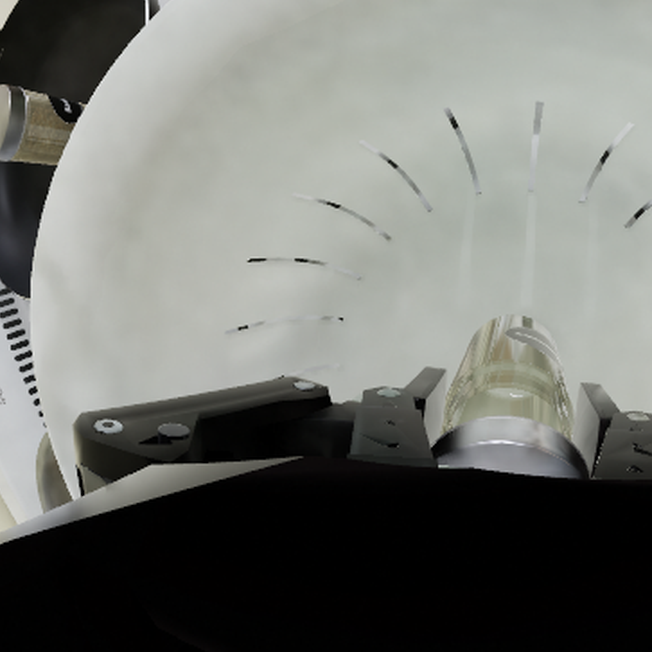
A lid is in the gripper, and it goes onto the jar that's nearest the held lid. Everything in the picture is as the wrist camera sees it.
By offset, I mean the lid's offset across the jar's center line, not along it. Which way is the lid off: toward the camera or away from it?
Away from the camera, 4.4 mm.
